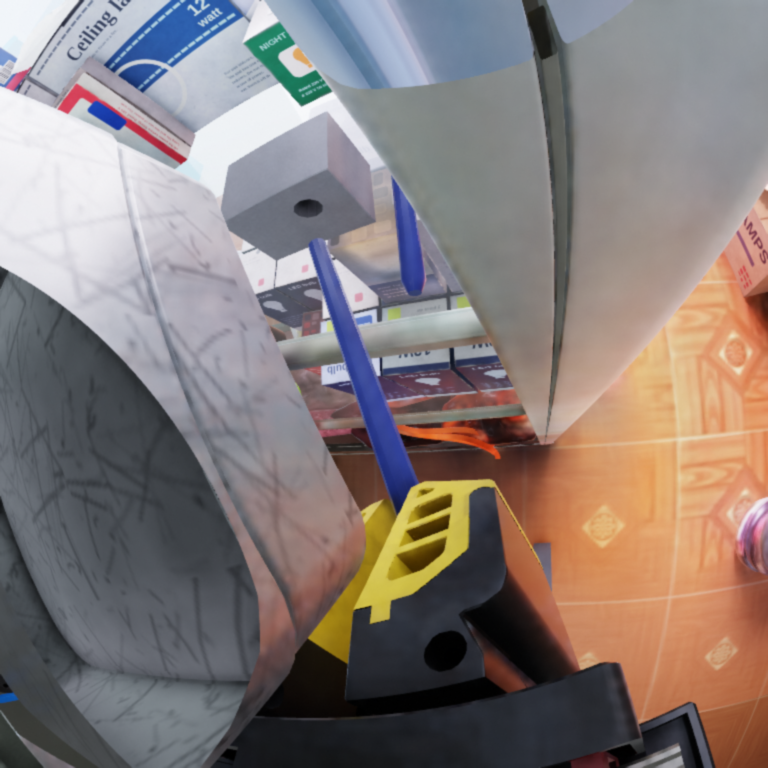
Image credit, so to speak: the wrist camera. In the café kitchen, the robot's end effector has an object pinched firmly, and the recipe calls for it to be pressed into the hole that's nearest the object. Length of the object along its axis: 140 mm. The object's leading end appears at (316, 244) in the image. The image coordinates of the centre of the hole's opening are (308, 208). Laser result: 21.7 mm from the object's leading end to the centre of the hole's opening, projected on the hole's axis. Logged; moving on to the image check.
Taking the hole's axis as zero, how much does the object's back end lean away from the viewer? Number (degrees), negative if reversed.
-13
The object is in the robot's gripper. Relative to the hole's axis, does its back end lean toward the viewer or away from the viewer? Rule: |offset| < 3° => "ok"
Toward
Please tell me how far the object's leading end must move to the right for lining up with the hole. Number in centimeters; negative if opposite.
-0.38
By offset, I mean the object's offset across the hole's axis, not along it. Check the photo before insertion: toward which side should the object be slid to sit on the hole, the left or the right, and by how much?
The left, 3.8 mm
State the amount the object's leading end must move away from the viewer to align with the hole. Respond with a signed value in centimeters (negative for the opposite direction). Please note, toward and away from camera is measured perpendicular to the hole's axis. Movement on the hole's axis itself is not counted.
0.08
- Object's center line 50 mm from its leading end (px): (348, 336)
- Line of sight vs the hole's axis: 50°
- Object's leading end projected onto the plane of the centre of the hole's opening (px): (316, 207)
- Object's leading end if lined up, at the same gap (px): (308, 246)
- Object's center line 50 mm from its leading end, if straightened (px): (320, 352)
